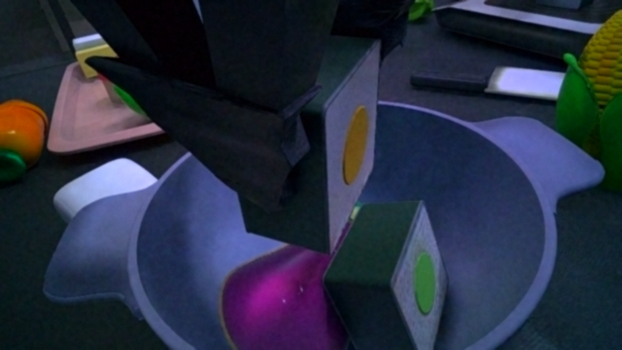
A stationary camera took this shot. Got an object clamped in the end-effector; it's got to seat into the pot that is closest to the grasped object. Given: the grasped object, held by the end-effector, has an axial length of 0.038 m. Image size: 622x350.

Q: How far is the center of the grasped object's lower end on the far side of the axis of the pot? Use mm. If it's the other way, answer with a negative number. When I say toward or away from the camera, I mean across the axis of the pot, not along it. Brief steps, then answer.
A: Lower end at (316, 198), pot at (330, 190)
Gap along the axis ≈ 5.1 mm
Pushed straight in, it lands at (318, 212)
Its miss has a component of 21.1 px to the near side
Scale that way ≈ 2.25 px/mm
Offset = 21.1 / 2.25 = 9.4 mm
=> -9.4
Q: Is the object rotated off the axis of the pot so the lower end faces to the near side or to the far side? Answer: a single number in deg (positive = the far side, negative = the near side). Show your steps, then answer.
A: Lower end at (316, 198)
20 mm back along its center line: (312, 135)
If it were straight, that would be at (308, 134)
The difference has a component of 1.3 px to the near side
At about 2.11 px/mm, that's 1.3 / 2.11 = 0.6 mm
Its top leans asin(0.6 / 20) = 2° that way, so its lower end points to the far side
=> 2
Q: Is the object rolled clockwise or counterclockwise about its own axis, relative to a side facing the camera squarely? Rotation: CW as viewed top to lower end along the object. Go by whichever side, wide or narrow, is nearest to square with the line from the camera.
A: clockwise
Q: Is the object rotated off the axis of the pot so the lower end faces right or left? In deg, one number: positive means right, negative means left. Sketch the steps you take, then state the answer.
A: Lower end at (316, 198)
20 mm back along its center line: (312, 135)
If it were straight, that would be at (308, 134)
The difference has a component of 3.7 px right
At about 4.2 px/mm, that's 3.7 / 4.2 = 0.9 mm
Its top leans asin(0.9 / 20) = 3° that way, so its lower end points left
=> -3
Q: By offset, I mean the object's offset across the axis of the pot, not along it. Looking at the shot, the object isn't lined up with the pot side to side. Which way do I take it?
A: Right
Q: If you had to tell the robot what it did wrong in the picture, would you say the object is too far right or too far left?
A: I'd say it's too far left.
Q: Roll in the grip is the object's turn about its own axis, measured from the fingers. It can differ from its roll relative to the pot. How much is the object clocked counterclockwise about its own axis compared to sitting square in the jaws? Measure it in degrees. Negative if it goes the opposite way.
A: 5
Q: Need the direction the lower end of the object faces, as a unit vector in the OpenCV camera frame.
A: [0.06, 0.79, 0.61]
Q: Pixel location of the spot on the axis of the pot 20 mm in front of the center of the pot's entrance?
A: (325, 131)
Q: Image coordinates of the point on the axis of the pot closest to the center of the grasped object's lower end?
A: (329, 176)
